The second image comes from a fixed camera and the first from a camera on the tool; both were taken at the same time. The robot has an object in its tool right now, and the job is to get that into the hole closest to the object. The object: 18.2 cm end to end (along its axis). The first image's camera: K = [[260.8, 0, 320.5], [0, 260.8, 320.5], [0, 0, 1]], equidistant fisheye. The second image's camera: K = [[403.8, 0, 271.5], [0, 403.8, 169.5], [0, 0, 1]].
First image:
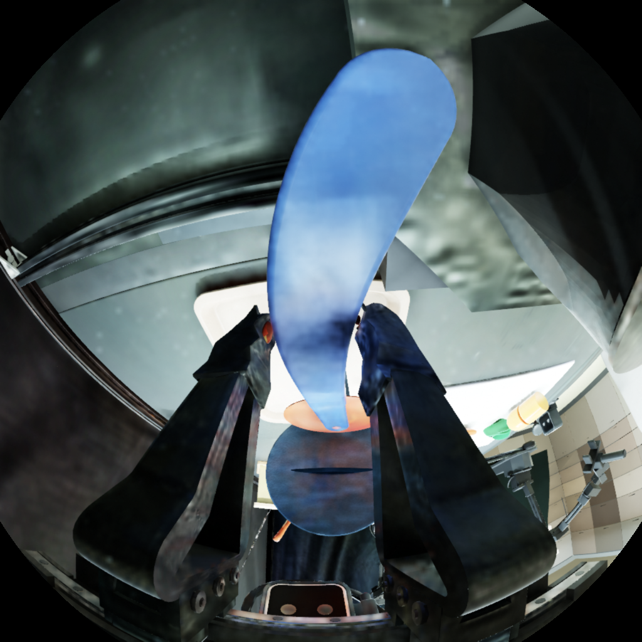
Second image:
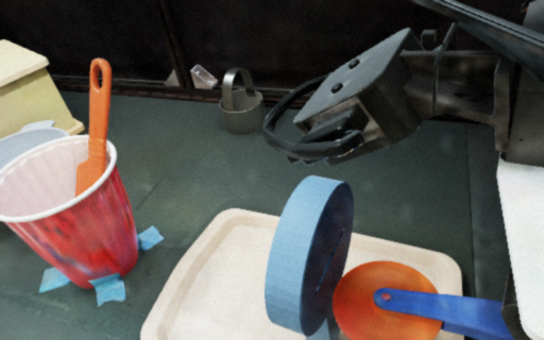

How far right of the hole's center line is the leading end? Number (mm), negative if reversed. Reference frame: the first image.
2.1
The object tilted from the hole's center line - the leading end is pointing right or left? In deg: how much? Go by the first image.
0°
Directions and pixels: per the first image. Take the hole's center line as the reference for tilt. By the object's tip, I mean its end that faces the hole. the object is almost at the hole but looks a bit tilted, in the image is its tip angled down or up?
its tip is angled up.
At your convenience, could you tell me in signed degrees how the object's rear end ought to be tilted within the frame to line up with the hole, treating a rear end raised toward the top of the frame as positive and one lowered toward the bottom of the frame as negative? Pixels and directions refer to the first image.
+2°
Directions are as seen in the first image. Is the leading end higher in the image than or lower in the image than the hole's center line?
higher
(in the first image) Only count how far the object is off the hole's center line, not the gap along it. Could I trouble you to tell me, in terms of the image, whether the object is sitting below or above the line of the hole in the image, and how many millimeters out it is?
Above, 26.5 mm
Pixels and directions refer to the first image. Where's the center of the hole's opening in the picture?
[333, 470]
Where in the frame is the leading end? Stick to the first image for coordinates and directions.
[335, 432]
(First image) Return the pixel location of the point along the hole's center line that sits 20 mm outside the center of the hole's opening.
[333, 464]
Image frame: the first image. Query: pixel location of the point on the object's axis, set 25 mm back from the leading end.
[336, 419]
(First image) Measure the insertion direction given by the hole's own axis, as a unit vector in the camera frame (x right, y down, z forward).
[0.03, 0.69, 0.72]
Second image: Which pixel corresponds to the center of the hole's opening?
[331, 257]
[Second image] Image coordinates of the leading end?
[335, 288]
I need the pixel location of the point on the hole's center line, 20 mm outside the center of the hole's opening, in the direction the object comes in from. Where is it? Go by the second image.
[366, 268]
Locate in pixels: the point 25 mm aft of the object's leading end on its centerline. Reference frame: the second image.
[377, 301]
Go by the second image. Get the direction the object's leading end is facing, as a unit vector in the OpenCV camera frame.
[-0.88, -0.16, 0.44]
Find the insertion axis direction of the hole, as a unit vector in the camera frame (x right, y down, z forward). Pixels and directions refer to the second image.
[-0.89, -0.18, 0.41]
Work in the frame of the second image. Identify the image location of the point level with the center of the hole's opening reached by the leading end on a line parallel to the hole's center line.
[332, 287]
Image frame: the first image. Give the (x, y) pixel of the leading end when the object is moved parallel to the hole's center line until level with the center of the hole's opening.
[335, 433]
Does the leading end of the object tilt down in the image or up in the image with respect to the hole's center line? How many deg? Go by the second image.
1° down
